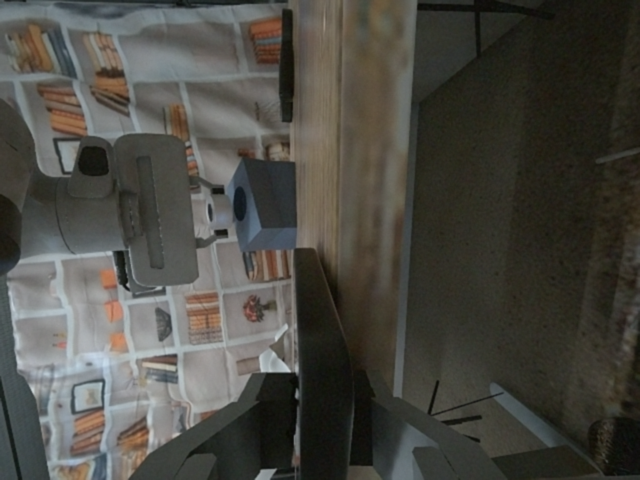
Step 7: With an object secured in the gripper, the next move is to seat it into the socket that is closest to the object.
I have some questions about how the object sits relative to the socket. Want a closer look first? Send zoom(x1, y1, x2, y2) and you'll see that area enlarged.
zoom(170, 170, 270, 270)
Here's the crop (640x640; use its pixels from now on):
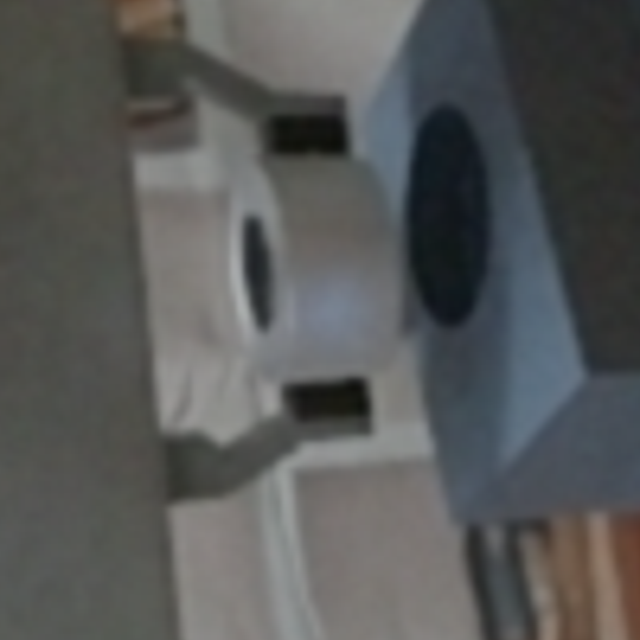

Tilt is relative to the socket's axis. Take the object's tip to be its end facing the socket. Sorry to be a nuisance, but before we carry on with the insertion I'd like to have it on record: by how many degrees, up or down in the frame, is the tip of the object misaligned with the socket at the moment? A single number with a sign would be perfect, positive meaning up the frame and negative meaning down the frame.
+3°

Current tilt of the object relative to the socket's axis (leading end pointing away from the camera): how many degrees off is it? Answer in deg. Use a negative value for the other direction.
-2

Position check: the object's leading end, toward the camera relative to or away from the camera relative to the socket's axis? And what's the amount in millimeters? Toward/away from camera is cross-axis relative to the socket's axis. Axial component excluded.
Hard to tell from this view: probably between 0.0 mm and 17.0 mm away. A closer look or another angle would help.

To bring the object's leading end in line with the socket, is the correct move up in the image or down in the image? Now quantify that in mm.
Up, 12.5 mm

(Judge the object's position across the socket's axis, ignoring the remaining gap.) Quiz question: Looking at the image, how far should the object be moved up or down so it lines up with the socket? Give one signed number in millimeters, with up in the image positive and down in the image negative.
+12.5 mm

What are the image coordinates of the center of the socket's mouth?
(445, 217)

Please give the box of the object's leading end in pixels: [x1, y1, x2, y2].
[334, 156, 402, 375]

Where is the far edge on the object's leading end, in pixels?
(335, 264)

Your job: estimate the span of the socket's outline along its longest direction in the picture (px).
225 px

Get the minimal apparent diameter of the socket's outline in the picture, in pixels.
85 px

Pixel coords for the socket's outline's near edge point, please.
(490, 217)

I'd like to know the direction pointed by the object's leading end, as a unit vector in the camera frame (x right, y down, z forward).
[0.79, -0.11, 0.61]

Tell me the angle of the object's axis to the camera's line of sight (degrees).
74°

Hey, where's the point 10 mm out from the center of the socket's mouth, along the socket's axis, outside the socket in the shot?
(403, 216)

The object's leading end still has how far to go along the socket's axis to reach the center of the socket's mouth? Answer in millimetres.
14.7 mm

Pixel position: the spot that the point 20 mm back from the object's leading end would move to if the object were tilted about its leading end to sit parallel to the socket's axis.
(279, 266)

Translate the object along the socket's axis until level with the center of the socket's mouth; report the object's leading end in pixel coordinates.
(427, 268)
